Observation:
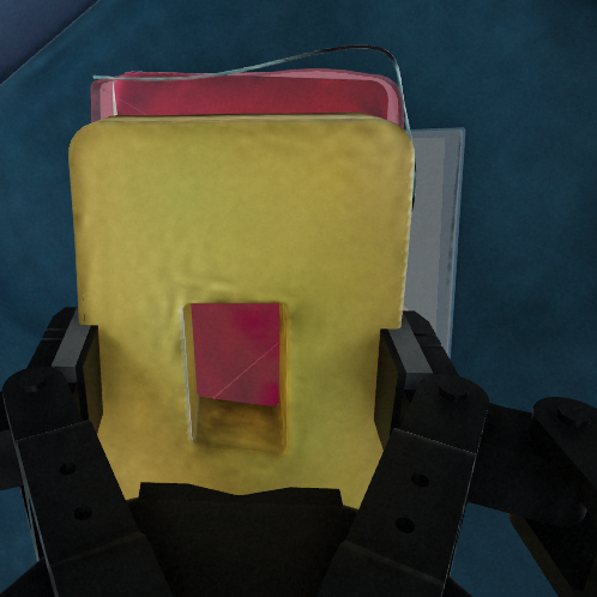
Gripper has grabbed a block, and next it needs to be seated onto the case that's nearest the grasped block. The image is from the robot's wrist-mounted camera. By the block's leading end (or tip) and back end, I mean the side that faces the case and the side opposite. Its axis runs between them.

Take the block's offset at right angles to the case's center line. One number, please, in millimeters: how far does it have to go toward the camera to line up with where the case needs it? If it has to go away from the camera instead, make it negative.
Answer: +5.2 mm
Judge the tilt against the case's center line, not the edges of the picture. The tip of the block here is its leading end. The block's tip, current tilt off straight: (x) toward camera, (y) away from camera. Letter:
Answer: x
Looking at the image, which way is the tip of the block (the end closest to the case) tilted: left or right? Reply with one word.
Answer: left
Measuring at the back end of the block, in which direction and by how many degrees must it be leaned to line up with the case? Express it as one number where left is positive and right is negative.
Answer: +6.7°
